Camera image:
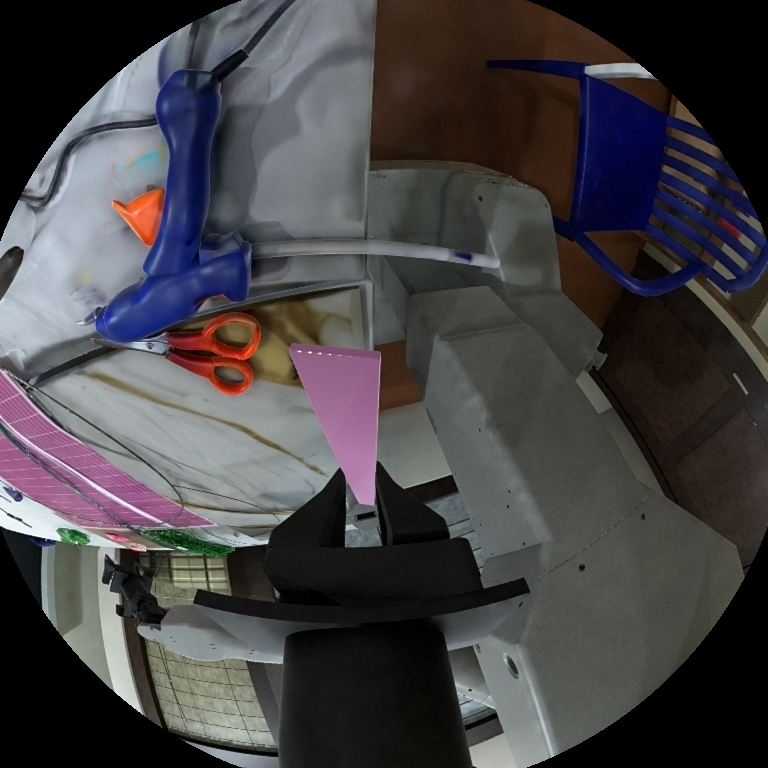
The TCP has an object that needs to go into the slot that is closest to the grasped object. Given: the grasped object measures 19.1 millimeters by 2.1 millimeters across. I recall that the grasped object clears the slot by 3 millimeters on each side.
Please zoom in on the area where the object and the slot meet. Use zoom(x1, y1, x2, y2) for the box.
zoom(310, 440, 410, 540)
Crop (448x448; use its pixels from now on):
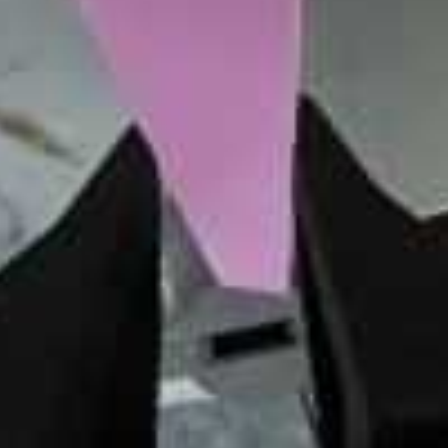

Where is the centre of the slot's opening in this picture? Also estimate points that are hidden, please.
[249, 341]

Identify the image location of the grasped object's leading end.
[253, 285]

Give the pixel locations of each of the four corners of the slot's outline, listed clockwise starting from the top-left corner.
[204, 337], [289, 319], [295, 346], [210, 363]

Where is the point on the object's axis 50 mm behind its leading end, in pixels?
[248, 266]

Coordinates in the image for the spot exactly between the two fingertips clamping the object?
[222, 145]

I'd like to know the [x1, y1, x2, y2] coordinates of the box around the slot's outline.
[204, 319, 295, 363]

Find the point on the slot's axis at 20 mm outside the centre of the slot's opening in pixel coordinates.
[250, 344]

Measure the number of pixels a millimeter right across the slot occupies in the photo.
3.5

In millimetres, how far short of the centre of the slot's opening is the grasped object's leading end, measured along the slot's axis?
Can't tell exactly from nearly end-on: about 0 to 28 mm. A side view would settle it.

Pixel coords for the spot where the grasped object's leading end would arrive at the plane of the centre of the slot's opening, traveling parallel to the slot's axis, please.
[252, 286]

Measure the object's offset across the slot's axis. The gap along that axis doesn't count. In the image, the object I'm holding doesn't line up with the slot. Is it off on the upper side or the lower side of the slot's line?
upper

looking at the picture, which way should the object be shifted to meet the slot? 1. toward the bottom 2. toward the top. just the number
1

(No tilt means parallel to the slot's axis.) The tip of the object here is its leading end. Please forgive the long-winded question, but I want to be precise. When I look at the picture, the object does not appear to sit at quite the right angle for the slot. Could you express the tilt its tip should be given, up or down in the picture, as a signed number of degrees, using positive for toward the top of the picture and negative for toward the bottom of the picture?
+5°

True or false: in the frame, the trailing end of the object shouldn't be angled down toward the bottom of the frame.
False

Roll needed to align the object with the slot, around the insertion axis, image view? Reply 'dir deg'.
ccw 21

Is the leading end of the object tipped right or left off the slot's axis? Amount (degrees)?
Right, 2°

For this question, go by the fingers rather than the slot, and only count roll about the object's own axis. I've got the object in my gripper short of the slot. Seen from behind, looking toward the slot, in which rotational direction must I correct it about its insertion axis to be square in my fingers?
Counter-clockwise

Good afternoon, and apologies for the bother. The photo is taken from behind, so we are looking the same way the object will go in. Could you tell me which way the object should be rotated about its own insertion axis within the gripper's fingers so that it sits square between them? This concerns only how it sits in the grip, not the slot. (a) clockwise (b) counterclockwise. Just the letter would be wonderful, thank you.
b
